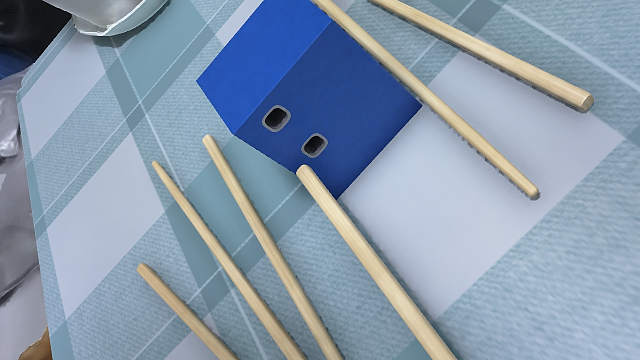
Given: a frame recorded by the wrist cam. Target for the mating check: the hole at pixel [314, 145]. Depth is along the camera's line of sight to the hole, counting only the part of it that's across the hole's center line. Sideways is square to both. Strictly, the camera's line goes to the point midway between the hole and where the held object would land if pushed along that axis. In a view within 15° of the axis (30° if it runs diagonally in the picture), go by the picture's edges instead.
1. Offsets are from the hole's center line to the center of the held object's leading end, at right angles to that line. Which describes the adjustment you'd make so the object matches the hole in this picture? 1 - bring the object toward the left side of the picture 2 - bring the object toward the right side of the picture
2

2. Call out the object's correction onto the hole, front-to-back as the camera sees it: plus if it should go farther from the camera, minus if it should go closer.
-3.3 mm

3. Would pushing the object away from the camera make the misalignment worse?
Yes

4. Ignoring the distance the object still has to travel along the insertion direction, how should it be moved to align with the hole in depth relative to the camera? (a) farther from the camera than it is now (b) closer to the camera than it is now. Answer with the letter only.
b
